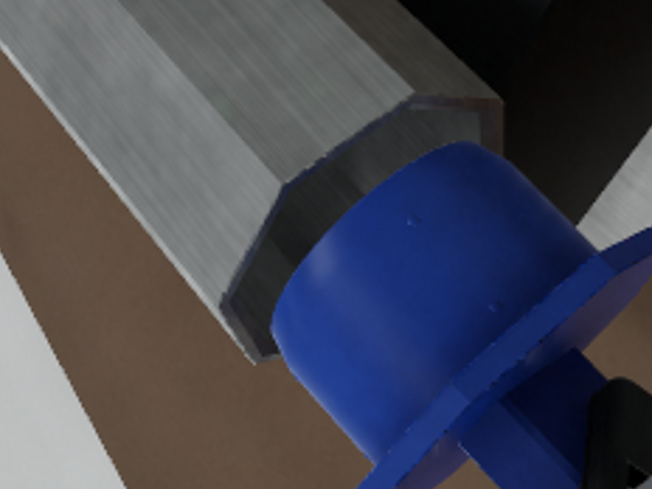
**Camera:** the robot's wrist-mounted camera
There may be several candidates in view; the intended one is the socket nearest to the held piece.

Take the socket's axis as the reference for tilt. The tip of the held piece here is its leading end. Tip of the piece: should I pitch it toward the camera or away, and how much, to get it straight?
Away, 9°
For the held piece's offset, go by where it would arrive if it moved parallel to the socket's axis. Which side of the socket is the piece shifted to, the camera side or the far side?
The camera side, 6.0 mm.
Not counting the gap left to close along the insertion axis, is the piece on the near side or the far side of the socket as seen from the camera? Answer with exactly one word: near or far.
near
